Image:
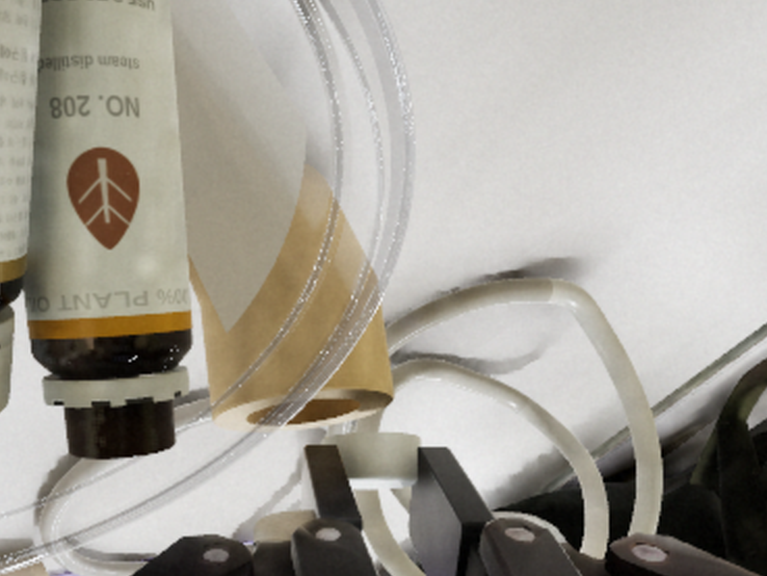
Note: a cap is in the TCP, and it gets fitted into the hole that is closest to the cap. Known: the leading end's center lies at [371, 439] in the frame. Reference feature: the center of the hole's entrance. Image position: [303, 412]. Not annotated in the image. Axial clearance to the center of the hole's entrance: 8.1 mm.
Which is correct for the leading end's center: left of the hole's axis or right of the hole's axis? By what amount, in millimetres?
Right, 14.2 mm
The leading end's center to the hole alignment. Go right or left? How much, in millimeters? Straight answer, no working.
Left, 14.2 mm
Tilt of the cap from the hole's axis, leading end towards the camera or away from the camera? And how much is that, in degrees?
Towards, 0.1°
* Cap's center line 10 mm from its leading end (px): [371, 484]
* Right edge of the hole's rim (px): [360, 404]
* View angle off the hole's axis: 78.4°
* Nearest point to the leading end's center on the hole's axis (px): [307, 448]
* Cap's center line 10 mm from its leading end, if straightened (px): [377, 483]
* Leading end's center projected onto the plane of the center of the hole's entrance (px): [366, 404]
